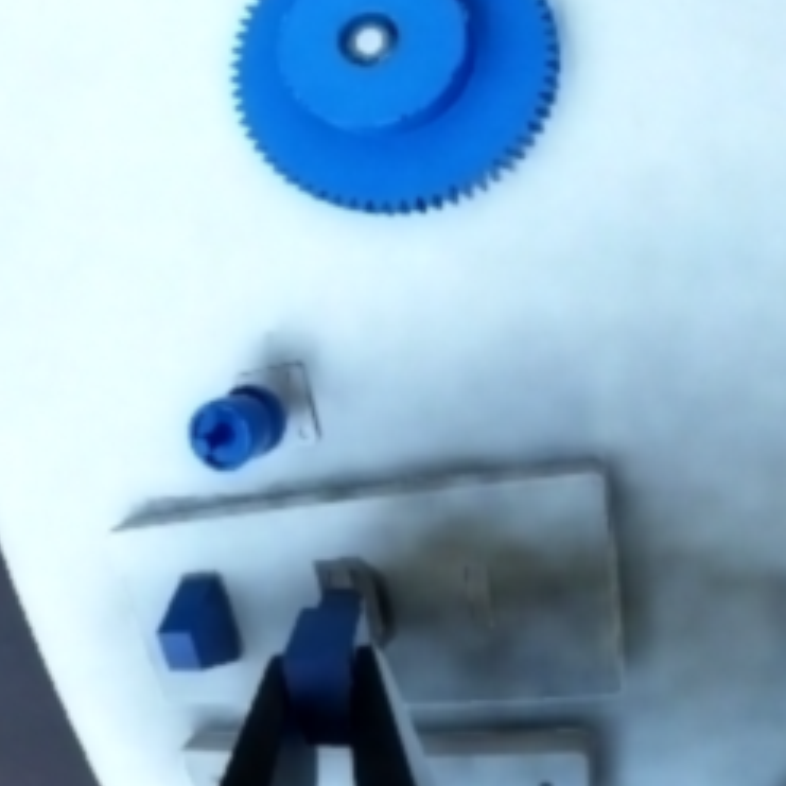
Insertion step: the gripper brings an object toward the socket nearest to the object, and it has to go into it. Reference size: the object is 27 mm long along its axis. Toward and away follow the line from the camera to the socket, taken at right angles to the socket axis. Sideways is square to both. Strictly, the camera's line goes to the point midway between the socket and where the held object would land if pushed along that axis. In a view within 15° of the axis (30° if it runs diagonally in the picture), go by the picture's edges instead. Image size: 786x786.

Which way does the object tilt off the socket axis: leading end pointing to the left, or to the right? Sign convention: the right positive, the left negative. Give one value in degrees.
-10
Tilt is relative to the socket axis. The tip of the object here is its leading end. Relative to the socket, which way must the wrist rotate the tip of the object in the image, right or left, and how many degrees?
Right, 10 degrees
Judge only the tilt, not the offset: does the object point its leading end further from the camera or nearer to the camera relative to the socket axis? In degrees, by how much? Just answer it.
Nearer, 1°
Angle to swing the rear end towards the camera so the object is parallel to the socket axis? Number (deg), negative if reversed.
1
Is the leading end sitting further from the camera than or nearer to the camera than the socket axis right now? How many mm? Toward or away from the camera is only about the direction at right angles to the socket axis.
Nearer, 0.3 mm
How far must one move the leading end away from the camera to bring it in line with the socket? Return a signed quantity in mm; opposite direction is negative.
0.3
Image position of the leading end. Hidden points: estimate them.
(348, 620)
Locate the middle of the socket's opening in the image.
(357, 607)
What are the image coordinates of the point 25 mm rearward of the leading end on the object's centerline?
(325, 698)
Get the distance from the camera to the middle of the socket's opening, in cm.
15.3 cm
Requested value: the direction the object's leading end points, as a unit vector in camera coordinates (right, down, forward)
[0.14, -0.48, 0.86]
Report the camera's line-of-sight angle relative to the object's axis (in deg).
36°
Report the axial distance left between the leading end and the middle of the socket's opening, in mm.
6.7 mm
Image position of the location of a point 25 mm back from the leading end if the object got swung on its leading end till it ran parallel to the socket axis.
(306, 685)
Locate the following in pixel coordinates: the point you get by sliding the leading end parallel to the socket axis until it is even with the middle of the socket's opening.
(357, 606)
